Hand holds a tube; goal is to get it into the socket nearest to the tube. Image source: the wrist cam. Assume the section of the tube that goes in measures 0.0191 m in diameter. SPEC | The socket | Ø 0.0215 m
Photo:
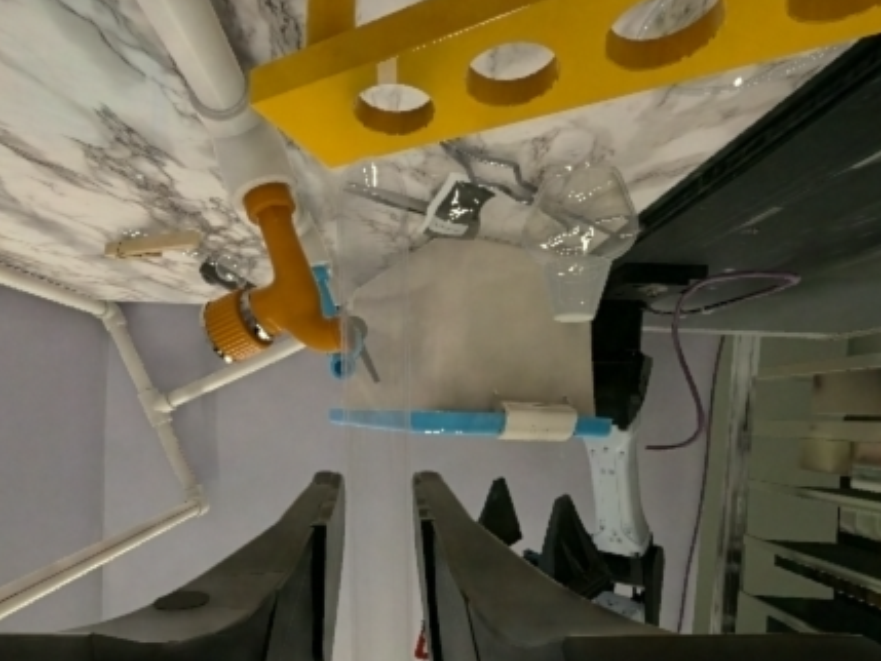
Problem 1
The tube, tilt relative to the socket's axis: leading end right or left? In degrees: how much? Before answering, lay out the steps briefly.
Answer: Leading end at (371, 159)
50 mm back along its center line: (375, 343)
If it were straight, that would be at (363, 342)
The difference has a component of 11.7 px right
At about 3.56 px/mm, that's 11.7 / 3.56 = 3.3 mm
Its rear end leans asin(3.3 / 50) = 4° that way, so its leading end points left
=> 4° left
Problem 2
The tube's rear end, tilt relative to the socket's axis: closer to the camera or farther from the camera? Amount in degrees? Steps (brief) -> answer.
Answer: If it were straight, the tube would be seen about 63° from end-on
It's seen about 68° from end-on
Its rear end leans 68 - 63 = 5° farther from the camera, so its leading end points closer to the camera
=> 5° farther
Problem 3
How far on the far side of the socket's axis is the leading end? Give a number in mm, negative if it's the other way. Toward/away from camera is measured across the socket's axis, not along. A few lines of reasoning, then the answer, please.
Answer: Leading end at (371, 159), socket at (394, 111)
Gap along the axis ≈ 13.0 mm
Pushed straight in, it lands at (372, 112)
Its miss has a component of 1.4 px farther from the camera
Scale that way ≈ 2.24 px/mm
Offset = 1.4 / 2.24 = 0.6 mm
=> +0.6
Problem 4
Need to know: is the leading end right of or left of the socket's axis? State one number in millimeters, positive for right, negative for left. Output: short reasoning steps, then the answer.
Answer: Leading end at (371, 159), socket at (394, 111)
Gap along the axis ≈ 13.0 mm
Pushed straight in, it lands at (372, 112)
Its miss has a component of 21.2 px left
Scale that way ≈ 3.66 px/mm
Offset = 21.2 / 3.66 = 5.8 mm
=> -5.8
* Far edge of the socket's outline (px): (392, 134)
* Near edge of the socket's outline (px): (396, 84)
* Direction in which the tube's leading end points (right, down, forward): [-0.02, -0.99, -0.11]
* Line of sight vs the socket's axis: 59°
